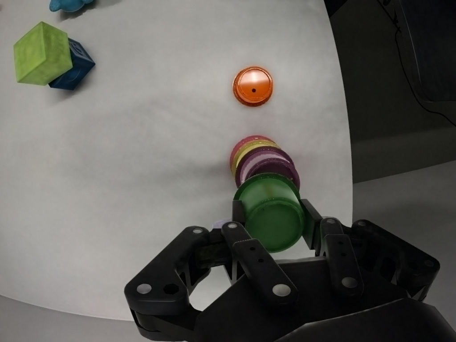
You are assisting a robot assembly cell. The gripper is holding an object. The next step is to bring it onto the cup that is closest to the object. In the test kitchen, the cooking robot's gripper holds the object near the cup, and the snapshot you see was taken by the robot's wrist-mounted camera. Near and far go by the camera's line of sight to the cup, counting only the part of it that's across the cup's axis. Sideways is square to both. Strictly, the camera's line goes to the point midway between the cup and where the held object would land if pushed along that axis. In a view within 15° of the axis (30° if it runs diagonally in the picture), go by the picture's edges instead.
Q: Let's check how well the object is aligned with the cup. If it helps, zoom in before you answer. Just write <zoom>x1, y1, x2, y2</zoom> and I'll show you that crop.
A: <zoom>200, 130, 330, 260</zoom>
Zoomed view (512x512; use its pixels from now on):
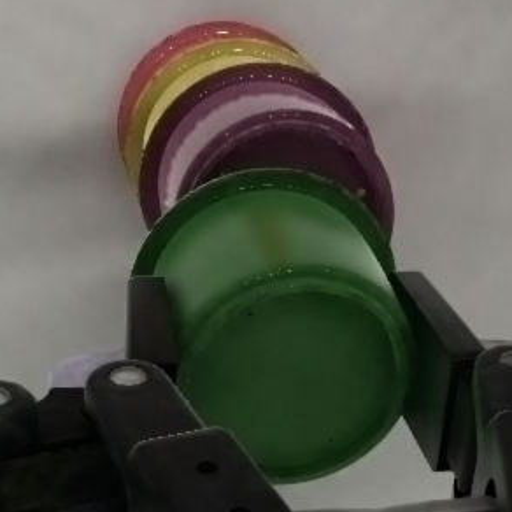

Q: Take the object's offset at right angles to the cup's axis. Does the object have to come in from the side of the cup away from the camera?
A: Yes

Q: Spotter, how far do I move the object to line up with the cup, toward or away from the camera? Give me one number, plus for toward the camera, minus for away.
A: +8.6 mm

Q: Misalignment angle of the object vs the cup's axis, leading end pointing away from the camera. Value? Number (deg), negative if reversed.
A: -5

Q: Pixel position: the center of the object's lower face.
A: (263, 295)

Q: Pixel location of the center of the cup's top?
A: (288, 225)

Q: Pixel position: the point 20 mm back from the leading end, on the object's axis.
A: (279, 342)

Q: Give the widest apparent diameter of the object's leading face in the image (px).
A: 270

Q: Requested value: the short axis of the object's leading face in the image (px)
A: 239

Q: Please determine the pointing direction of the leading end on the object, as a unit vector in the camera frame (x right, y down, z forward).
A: [0.00, -0.29, 0.96]

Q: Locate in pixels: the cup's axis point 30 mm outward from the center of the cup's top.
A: (319, 273)

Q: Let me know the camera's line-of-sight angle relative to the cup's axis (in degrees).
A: 19

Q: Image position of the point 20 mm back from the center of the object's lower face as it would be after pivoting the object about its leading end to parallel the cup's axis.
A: (279, 333)

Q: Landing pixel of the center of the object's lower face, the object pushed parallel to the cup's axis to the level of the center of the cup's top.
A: (258, 286)

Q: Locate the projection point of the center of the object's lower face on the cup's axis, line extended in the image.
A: (293, 233)
